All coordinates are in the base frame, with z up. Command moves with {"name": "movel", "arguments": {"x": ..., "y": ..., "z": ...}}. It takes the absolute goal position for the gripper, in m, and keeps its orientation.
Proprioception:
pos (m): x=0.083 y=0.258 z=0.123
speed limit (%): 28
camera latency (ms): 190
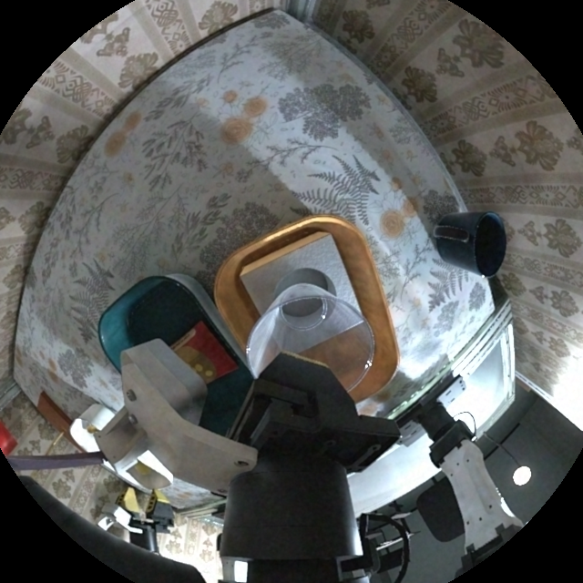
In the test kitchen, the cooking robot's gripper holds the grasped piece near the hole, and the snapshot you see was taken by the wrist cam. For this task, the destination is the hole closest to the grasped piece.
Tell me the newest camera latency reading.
190 ms
